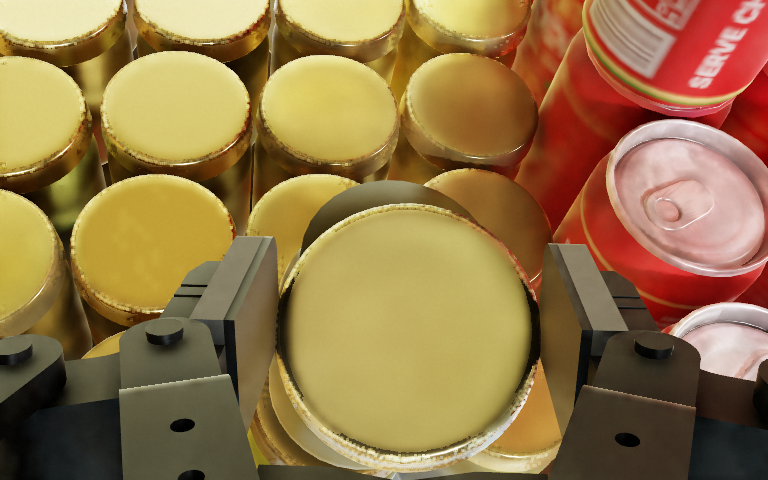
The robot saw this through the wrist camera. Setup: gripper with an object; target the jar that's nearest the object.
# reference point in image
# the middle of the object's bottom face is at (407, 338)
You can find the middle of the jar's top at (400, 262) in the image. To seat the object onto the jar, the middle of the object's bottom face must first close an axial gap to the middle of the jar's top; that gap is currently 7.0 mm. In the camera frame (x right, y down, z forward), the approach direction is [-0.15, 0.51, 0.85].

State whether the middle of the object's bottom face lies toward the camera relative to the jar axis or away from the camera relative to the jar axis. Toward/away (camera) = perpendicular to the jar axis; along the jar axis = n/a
Toward

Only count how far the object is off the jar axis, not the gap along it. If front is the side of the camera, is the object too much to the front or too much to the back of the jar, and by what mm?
Too much to the front, 19.8 mm.

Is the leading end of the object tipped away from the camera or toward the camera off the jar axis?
Away

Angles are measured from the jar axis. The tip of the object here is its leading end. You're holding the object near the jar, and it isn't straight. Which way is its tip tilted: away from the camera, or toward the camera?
away

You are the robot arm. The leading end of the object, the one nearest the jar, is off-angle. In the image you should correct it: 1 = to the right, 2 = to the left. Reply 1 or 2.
2

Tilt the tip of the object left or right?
Left

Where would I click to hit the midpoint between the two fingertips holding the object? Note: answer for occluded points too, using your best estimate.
(408, 297)

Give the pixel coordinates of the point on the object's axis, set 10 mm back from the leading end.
(407, 325)

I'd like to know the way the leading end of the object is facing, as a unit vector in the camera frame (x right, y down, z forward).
[0.02, 0.34, 0.94]

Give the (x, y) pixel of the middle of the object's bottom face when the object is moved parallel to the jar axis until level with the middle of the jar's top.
(401, 352)
